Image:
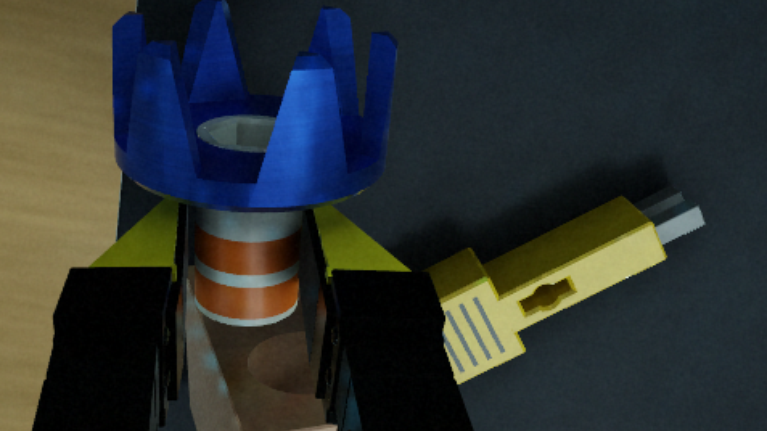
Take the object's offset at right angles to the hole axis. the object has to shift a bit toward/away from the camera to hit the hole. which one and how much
away, 2 mm
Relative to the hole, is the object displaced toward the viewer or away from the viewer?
Toward the viewer
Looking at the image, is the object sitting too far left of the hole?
Yes
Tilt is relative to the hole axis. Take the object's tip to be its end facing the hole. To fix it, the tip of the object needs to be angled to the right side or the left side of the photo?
It needs to be angled to the right side.
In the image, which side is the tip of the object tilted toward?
Left
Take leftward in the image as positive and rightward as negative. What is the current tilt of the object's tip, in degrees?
3°
